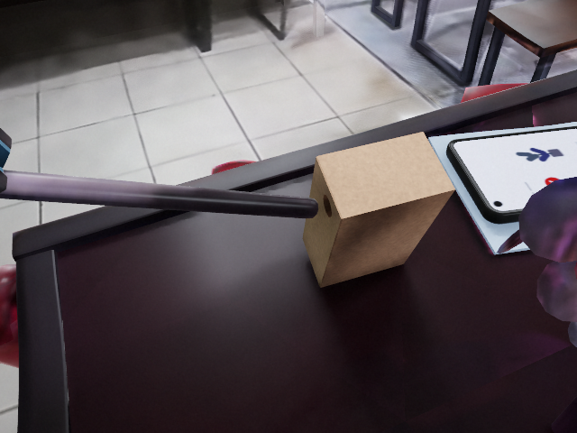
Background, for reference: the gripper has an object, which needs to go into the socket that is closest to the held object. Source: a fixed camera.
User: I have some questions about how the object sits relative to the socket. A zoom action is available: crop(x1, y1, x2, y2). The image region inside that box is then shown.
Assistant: crop(250, 170, 350, 270)
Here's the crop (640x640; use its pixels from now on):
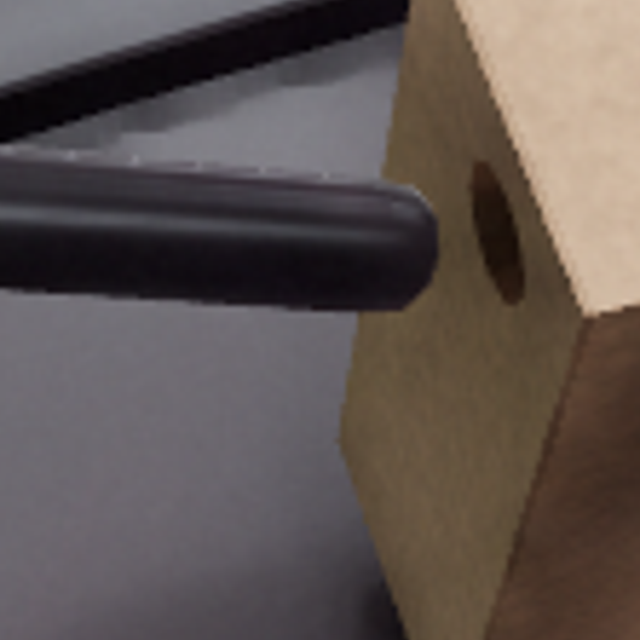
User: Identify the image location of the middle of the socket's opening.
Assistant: (496, 234)
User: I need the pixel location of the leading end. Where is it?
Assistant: (410, 248)
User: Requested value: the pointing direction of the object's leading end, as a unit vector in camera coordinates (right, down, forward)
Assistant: [0.87, 0.06, 0.48]
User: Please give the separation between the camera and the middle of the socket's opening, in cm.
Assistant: 19.0 cm
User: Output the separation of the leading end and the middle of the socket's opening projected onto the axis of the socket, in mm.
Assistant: 6
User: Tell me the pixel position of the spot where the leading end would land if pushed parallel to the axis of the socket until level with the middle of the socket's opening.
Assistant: (496, 226)
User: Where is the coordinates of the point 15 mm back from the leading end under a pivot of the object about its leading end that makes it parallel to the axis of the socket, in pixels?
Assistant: (185, 305)
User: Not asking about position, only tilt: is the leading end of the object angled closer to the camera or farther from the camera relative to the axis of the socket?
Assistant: farther
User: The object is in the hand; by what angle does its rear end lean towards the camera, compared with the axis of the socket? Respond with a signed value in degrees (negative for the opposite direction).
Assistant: 20
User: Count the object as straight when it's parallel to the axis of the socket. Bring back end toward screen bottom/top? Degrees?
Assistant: Toward screen bottom, 16°
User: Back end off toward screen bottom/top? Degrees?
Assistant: Toward screen top, 16°
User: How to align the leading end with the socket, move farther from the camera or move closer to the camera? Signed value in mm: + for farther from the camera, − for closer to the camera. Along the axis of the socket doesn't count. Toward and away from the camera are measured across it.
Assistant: 0
